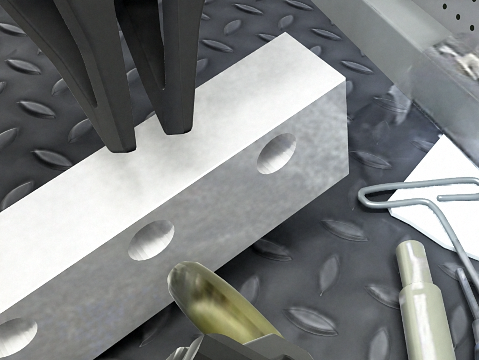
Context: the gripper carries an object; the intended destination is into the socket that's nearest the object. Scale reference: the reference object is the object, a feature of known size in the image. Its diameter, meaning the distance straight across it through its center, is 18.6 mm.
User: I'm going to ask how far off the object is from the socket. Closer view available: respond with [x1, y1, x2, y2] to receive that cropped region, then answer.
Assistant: [60, 130, 290, 360]
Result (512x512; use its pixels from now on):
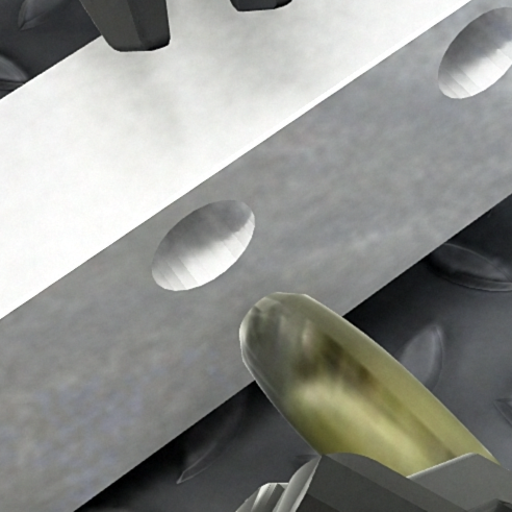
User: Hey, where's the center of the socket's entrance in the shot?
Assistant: (204, 245)
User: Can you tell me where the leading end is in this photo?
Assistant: (263, 317)
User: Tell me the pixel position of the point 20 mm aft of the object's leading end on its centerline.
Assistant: (345, 394)
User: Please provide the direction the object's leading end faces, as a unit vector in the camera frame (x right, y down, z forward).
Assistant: [-0.69, -0.53, 0.49]
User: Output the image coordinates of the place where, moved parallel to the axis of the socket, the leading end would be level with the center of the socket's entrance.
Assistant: (215, 256)
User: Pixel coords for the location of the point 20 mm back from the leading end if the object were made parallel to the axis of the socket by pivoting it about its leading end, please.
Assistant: (331, 404)
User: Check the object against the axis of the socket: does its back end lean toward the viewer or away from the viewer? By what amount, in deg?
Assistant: 3 degrees away
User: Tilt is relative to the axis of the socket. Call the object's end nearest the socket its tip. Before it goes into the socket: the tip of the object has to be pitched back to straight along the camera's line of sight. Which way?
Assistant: Away from the lens
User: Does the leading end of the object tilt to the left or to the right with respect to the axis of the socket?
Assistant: left
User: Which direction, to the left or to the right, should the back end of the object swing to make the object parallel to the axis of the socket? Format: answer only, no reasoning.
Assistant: left
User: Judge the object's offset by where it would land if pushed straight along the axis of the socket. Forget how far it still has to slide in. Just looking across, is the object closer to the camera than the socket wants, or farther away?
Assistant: farther away
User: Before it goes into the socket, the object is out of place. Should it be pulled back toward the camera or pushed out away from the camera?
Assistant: Pulled back
